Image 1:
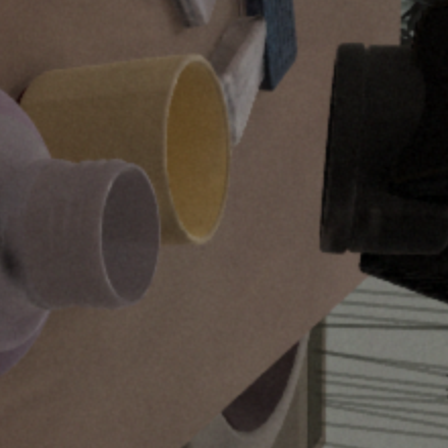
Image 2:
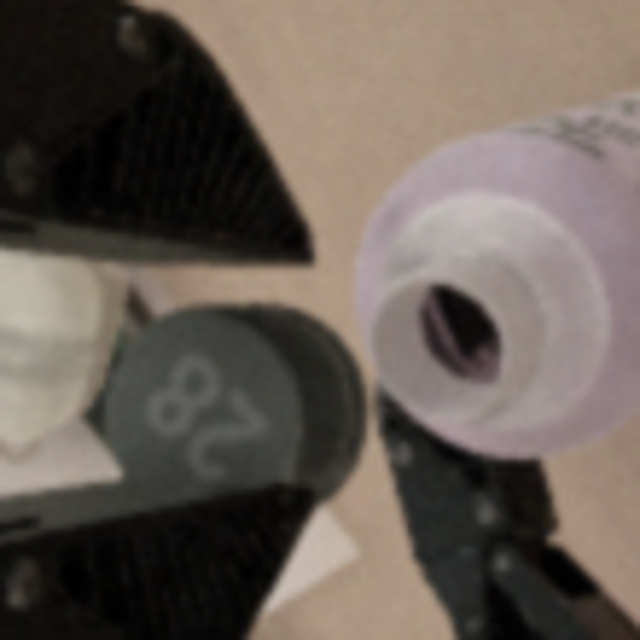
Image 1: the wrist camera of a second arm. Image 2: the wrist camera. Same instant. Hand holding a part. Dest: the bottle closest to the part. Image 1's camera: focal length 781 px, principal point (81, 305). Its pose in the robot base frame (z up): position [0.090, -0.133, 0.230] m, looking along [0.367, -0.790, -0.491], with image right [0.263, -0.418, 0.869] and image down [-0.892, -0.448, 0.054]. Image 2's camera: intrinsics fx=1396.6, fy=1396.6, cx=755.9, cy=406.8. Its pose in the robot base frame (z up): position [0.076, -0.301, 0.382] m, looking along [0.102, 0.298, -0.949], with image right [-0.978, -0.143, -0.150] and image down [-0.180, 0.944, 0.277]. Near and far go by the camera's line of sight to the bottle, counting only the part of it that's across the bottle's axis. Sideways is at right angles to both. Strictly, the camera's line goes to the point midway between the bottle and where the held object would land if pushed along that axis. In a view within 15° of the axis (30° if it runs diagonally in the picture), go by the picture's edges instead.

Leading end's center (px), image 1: (327, 150)
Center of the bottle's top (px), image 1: (131, 235)
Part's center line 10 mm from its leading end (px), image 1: (398, 152)
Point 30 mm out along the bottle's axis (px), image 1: (313, 237)
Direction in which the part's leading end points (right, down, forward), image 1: [-0.96, -0.08, 0.26]
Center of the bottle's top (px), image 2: (439, 349)
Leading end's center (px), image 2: (271, 411)
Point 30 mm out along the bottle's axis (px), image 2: (361, 400)
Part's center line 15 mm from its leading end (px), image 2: (210, 416)
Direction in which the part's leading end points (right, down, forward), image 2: [0.20, -0.04, 0.98]
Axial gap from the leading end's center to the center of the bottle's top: 30.9 mm
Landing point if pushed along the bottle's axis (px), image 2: (362, 358)
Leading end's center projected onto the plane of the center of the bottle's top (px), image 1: (141, 158)
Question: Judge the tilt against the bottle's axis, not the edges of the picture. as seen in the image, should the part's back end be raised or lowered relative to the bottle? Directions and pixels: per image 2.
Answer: it should be lowered.
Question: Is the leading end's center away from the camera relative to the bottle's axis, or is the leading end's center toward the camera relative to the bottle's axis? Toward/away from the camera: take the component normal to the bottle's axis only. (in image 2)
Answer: Away
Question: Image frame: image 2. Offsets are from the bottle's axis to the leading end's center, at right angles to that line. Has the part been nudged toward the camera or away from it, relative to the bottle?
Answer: Away from it
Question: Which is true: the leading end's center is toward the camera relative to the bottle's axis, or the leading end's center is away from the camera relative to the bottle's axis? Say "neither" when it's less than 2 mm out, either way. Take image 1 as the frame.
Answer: Away
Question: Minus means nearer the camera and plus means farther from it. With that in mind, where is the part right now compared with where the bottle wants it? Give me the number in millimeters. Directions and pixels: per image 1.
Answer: +3.9 mm
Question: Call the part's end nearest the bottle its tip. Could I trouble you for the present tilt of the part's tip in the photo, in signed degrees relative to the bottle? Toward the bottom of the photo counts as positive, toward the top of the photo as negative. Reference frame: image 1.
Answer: -3°
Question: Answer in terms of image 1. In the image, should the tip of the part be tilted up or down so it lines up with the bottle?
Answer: down
